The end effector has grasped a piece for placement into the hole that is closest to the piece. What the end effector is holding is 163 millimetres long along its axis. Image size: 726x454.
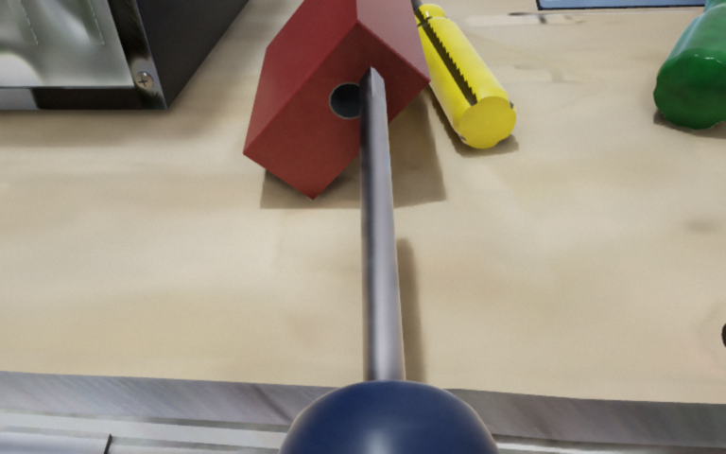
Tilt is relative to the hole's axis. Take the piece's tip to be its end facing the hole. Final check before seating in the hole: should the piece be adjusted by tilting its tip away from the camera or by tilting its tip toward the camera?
It should be adjusted by tilting its tip 4° away from the camera.

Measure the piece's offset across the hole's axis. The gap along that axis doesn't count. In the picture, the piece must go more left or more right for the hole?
More left

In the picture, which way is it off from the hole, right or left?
right

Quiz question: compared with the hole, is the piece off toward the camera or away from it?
Toward it

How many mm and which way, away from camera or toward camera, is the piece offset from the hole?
11.9 mm toward the camera.

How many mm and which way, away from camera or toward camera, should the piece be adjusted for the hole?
11.9 mm away from the camera.
